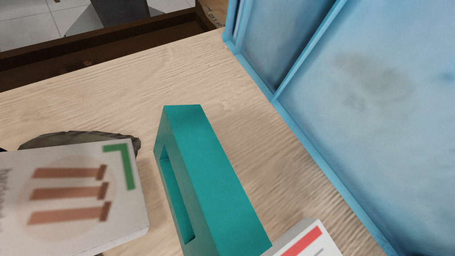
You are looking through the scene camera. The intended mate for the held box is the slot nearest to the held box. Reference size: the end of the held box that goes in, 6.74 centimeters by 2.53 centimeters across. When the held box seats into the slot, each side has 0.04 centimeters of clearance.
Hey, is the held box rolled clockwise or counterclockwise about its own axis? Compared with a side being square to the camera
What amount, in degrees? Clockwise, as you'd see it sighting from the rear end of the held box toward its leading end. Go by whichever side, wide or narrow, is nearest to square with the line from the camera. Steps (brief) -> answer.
Across its leading end, its midline runs from (130, 146) to (148, 230)
Square to the camera, that would run from (131, 139) to (145, 230)
So it's rolled about 22° counterclockwise
Answer: Counterclockwise, 22°
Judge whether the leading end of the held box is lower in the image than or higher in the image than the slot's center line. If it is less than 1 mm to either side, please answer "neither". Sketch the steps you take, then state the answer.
Leading end at (138, 183), slot at (174, 191)
Gap along the axis ≈ 19.6 mm
Pushed straight in, it lands at (164, 176)
Its miss has a component of 17.4 px up in the image
Scale that way ≈ 1.33 px/mm
Offset = 17.4 / 1.33 = 13.1 mm
Answer: Higher
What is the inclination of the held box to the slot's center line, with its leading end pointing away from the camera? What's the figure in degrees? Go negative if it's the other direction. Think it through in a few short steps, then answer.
If it were straight, the held box would be seen about 82° from end-on
It's seen about 82° from end-on
Its rear end leans 82 - 82 = 0°
Answer: 0
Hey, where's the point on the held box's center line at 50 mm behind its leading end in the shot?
(44, 207)
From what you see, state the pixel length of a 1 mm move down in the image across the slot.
1.4
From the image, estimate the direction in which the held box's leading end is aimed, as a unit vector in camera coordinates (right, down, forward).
[0.80, -0.10, 0.59]
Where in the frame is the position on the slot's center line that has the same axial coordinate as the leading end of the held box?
(145, 201)
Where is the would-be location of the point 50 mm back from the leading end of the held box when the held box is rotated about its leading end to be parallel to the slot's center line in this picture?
(44, 207)
